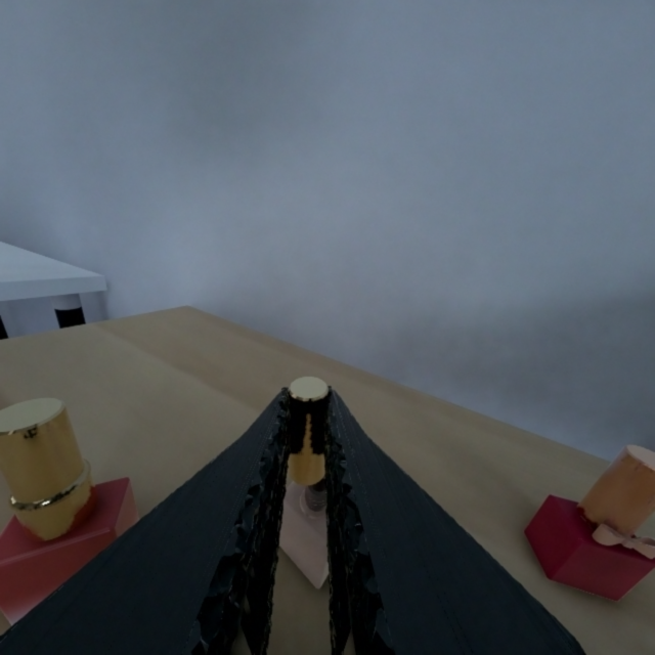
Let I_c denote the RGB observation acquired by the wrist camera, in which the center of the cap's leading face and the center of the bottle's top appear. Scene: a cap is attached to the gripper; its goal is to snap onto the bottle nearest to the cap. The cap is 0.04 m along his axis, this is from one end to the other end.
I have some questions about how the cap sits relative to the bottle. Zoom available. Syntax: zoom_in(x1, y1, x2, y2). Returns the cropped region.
zoom_in(240, 410, 370, 540)
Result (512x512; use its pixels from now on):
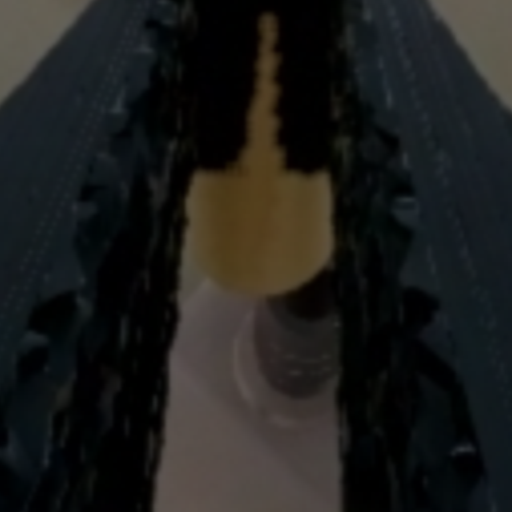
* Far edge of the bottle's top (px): (315, 247)
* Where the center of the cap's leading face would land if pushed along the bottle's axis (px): (252, 288)
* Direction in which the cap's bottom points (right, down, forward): [-0.04, 0.93, 0.35]
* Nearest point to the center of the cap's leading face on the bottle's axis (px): (321, 224)
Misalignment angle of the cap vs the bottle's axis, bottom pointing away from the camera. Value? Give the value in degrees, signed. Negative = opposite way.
+1
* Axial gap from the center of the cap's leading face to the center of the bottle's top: 10.2 mm
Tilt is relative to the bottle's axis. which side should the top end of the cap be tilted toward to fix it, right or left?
right
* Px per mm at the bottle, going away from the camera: 8.8
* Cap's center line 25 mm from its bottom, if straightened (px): (289, 35)
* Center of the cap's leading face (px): (262, 221)
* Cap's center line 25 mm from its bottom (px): (265, 33)
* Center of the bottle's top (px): (309, 290)
